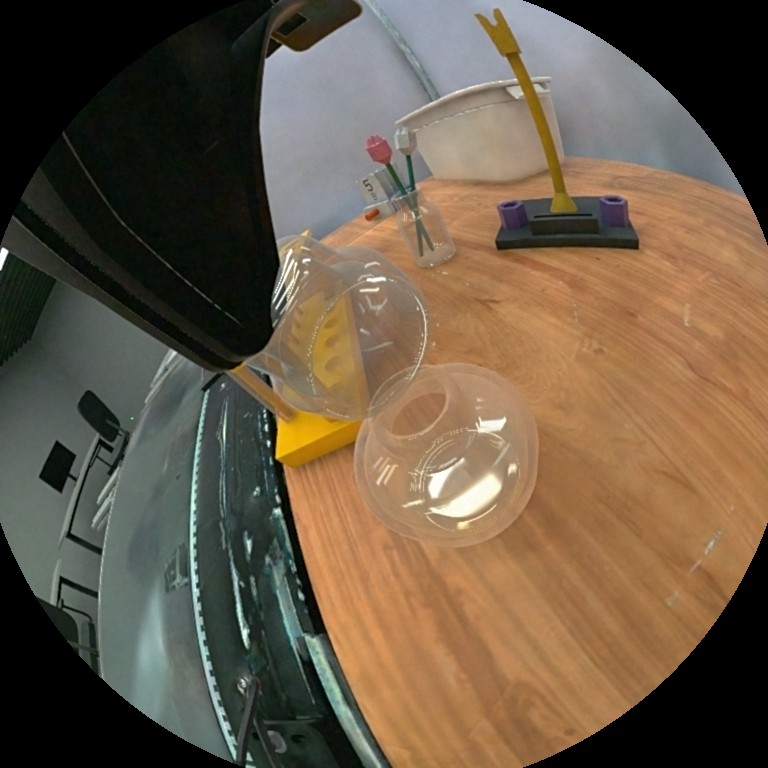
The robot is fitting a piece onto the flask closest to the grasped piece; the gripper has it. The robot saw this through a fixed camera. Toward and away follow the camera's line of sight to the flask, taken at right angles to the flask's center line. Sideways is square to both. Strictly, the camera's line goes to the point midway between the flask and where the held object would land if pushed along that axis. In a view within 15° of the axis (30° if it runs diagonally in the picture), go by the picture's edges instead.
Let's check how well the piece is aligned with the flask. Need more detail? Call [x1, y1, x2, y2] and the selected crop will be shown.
[150, 190, 520, 560]
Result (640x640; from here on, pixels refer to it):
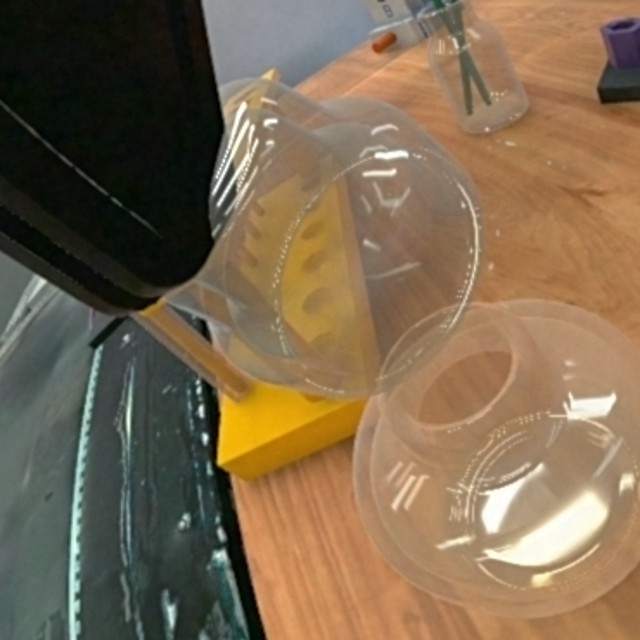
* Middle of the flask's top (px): (448, 363)

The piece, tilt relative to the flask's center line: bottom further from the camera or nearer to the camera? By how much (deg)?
Further, 17.2 degrees

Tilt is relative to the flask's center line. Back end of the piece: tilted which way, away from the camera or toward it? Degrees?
Toward the camera, 17.2°
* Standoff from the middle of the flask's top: 26.4 mm
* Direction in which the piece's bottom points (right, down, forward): [0.56, 0.21, 0.80]

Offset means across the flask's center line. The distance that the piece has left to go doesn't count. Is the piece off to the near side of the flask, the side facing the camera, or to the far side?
far

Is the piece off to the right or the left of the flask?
It's off to the left.

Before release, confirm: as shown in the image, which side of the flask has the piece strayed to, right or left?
Left
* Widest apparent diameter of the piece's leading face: 272 px
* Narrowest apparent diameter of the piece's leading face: 199 px
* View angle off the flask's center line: 42.9 degrees
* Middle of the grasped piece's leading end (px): (363, 262)

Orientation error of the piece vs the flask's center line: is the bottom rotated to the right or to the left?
Right
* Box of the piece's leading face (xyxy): [271, 142, 489, 400]
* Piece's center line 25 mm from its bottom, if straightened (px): (257, 121)
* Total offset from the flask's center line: 1.6 mm
